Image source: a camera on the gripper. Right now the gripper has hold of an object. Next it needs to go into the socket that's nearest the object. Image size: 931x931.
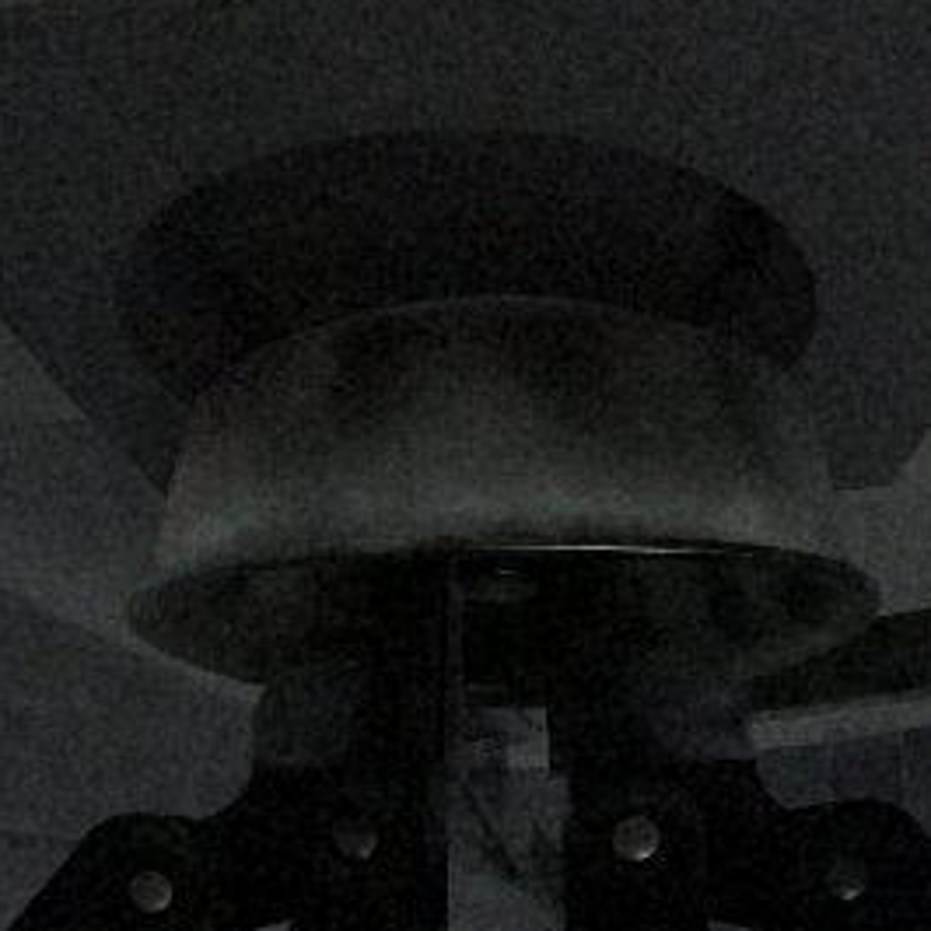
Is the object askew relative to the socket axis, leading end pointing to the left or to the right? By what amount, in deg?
0 degrees
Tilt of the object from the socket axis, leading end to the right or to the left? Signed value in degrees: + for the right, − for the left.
0
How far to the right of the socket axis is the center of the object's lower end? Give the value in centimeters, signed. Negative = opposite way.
+0.38
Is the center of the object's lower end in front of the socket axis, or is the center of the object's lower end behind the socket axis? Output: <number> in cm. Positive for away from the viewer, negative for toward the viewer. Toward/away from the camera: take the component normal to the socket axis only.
+1.25
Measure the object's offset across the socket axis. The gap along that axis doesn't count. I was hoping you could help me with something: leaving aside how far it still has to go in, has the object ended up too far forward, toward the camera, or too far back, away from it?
back
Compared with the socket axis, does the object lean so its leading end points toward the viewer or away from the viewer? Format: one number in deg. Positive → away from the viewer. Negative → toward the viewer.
+1
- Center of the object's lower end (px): (498, 407)
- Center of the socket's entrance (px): (465, 355)
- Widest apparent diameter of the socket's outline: 698 px
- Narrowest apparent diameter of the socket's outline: 348 px
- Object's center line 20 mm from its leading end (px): (500, 569)
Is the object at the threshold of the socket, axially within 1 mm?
Yes
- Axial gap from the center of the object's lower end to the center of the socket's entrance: 0.04 cm
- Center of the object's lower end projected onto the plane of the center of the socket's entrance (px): (498, 404)
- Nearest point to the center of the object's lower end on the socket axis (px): (465, 359)
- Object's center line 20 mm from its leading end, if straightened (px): (499, 569)
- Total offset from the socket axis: 1.30 cm
